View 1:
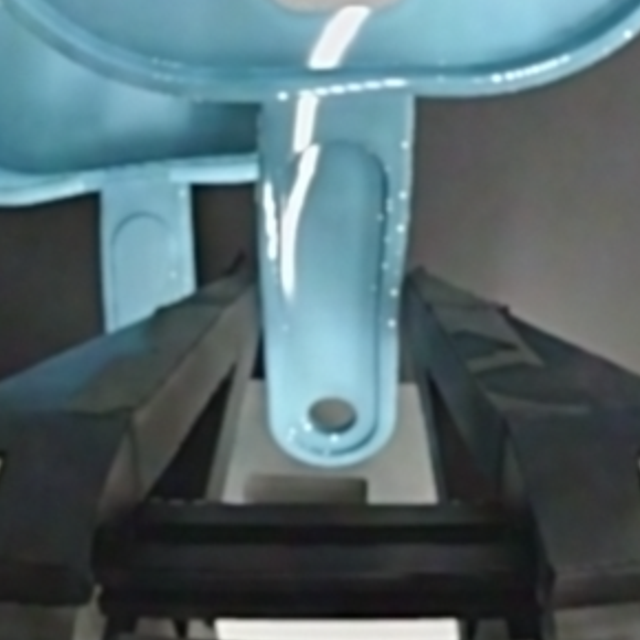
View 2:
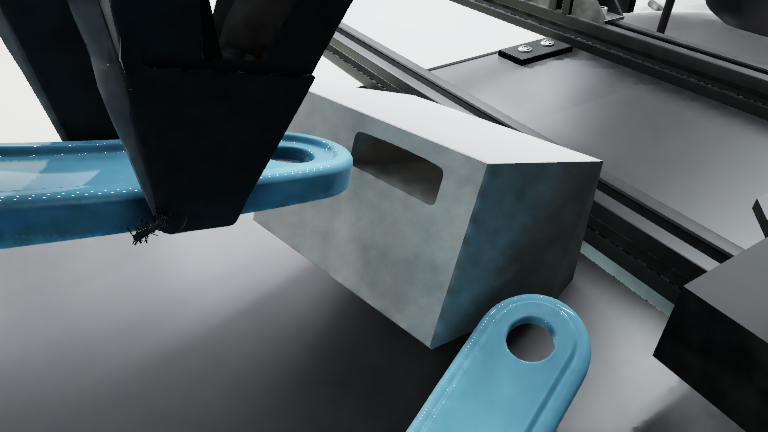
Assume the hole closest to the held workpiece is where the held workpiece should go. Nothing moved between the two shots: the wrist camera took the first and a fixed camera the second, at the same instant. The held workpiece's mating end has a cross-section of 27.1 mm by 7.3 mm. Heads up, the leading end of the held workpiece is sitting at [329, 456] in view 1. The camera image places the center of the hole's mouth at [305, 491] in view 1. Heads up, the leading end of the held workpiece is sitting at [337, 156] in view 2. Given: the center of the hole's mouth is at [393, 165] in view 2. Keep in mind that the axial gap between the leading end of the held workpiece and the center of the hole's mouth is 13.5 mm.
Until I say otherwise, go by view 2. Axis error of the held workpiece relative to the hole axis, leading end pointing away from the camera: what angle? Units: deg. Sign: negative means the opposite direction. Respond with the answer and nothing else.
-1.9
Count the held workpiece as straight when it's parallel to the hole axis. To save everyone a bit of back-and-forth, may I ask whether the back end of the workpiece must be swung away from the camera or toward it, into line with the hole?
Toward
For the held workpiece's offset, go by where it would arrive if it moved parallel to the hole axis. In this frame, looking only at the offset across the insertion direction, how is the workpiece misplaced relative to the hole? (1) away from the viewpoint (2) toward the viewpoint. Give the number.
1
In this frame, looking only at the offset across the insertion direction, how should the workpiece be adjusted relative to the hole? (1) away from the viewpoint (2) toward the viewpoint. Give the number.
2
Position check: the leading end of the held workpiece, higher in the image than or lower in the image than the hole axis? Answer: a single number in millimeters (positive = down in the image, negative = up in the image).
-2.2
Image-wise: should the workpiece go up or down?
Down
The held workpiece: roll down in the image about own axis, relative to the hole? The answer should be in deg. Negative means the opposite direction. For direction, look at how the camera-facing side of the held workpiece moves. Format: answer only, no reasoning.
-1.3
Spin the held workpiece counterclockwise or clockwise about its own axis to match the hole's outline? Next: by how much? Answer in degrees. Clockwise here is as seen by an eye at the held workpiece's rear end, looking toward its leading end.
1.3° clockwise
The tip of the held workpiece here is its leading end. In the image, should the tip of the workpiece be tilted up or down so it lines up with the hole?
down
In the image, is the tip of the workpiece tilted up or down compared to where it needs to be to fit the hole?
up
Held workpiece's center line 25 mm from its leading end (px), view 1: [331, 370]
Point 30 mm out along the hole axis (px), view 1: [304, 403]
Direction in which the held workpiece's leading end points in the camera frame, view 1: [-0.04, 0.82, 0.57]
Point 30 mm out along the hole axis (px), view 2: [292, 167]
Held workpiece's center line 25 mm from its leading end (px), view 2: [239, 166]
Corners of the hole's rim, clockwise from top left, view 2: [356, 128], [445, 167], [434, 207], [348, 164]
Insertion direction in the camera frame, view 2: [0.67, -0.09, 0.73]
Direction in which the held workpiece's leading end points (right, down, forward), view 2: [0.70, -0.15, 0.70]
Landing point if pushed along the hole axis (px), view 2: [377, 156]
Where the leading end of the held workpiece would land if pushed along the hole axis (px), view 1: [329, 493]
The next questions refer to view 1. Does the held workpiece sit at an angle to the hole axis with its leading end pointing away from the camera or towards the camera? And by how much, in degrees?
4.5° towards
